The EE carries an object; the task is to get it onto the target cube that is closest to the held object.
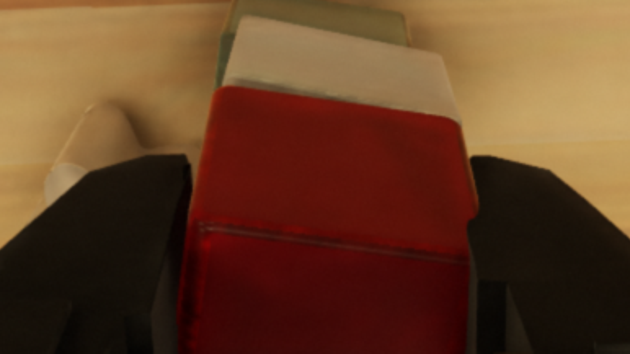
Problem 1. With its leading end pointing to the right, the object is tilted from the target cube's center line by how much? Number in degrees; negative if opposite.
0

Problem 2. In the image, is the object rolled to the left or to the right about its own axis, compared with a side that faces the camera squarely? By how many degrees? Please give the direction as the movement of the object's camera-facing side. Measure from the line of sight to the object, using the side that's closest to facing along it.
right, 8°

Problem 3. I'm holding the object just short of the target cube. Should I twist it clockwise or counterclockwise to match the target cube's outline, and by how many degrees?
Clockwise, 3 degrees.

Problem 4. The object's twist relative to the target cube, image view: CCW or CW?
CCW

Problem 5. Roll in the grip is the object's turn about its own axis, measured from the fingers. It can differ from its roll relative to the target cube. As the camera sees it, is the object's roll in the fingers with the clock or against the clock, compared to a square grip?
with the clock

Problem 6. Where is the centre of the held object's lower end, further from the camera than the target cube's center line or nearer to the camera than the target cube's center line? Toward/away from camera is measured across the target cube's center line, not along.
nearer

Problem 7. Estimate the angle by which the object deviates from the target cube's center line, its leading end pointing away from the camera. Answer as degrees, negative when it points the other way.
-8

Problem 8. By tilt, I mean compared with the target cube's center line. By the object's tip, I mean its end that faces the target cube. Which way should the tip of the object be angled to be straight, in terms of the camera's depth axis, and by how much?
Away from the camera, 8°
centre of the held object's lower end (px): (319, 205)
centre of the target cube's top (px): (320, 204)
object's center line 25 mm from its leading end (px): (317, 337)
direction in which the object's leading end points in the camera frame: [-0.01, -0.43, 0.90]
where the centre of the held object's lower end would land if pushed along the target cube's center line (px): (320, 190)
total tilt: 8°
